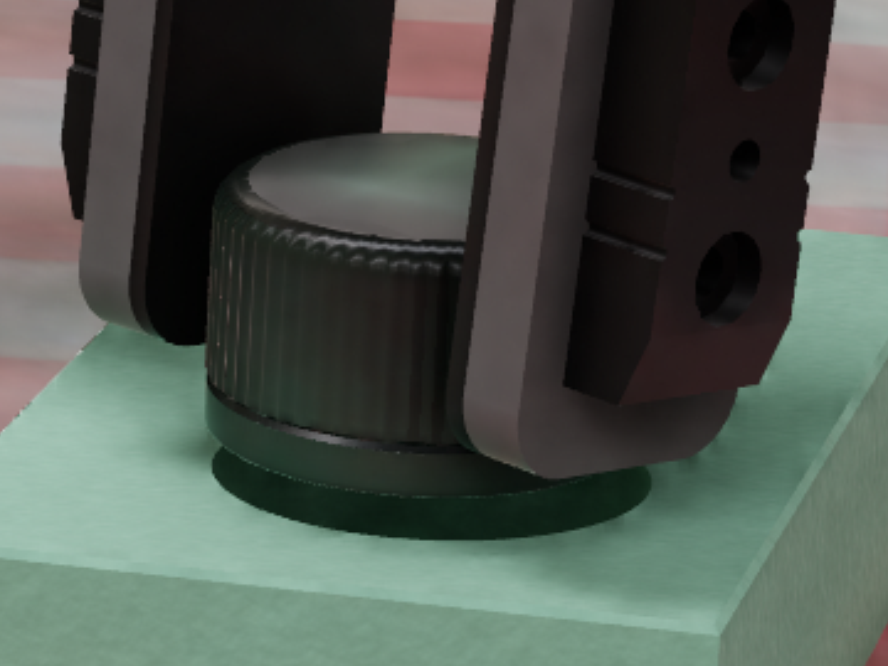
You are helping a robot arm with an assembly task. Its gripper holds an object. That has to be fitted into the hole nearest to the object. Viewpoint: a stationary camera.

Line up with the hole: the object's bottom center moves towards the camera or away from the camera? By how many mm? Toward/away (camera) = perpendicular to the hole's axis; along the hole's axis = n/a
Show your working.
Bottom at x=419, y=428, hole at x=431, y=472
Gap along the axis ≈ 3.6 mm
Pushed straight in, it lands at x=417, y=478
Its miss has a component of 6.1 px towards the camera
Scale that way ≈ 4.32 px/mm
Offset = 6.1 / 4.32 = 1.4 mm
Answer: 1.4 mm away

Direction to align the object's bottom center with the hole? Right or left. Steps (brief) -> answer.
Bottom at x=419, y=428, hole at x=431, y=472
Gap along the axis ≈ 3.6 mm
Pushed straight in, it lands at x=417, y=478
Its miss has a component of 13.8 px left
Scale that way ≈ 14.45 px/mm
Offset = 13.8 / 14.45 = 1.0 mm
Answer: right

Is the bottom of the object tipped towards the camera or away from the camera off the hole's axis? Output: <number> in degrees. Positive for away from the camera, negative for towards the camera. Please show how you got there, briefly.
If it were straight, the object would be seen about 73° from end-on
It's seen about 71° from end-on
Its top leans 73 - 71 = 2° towards the camera, so its bottom points away from the camera
Answer: +2

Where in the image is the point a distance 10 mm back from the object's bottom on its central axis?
x=426, y=290

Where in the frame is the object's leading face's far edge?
x=422, y=362

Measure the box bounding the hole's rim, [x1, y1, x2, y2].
[211, 408, 651, 540]
